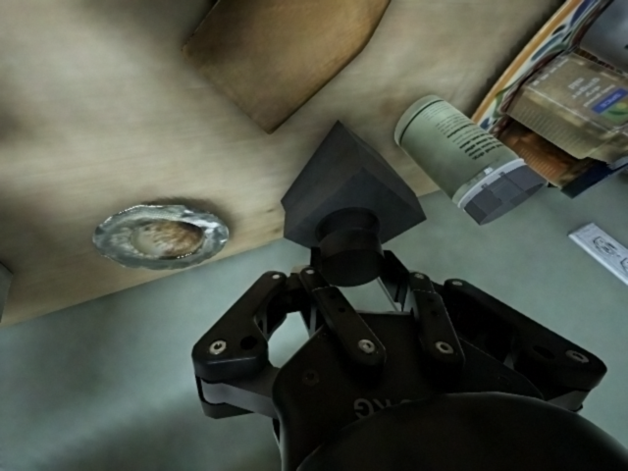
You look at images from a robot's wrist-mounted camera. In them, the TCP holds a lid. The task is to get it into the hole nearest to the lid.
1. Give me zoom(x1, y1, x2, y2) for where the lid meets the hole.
zoom(300, 170, 430, 300)
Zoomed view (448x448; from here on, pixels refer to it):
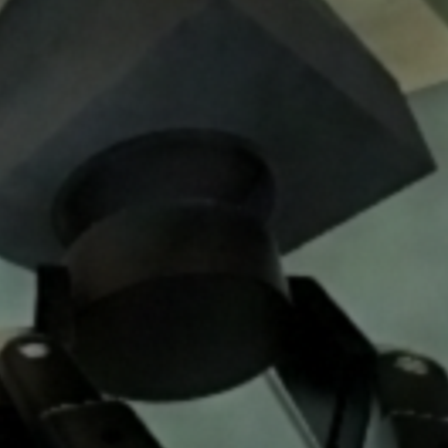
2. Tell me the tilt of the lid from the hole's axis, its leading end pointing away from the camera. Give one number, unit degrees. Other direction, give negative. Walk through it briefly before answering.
If it were straight, the lid would be seen about 56° from end-on
It's seen about 51° from end-on
Its tail end leans 56 - 51 = 5° nearer to the camera, so its leading end points further from the camera
Answer: 5
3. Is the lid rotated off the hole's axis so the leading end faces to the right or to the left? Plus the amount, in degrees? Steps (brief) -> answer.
Leading end at (166, 273)
20 mm back along its center line: (179, 346)
If it were straight, that would be at (177, 350)
The difference has a component of 2.2 px to the right
At about 4.81 px/mm, that's 2.2 / 4.81 = 0.5 mm
Its tail end leans asin(0.5 / 20) = 1° that way, so its leading end points to the left
Answer: left, 1°
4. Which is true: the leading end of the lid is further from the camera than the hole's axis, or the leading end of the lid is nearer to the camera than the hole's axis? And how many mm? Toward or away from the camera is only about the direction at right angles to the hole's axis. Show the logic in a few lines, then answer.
Leading end at (166, 273), hole at (167, 211)
Gap along the axis ≈ 18.3 mm
Pushed straight in, it lands at (157, 211)
Its miss has a component of 2.0 px nearer to the camera
Scale that way ≈ 2.54 px/mm
Offset = 2.0 / 2.54 = 0.8 mm
Answer: nearer, 0.8 mm
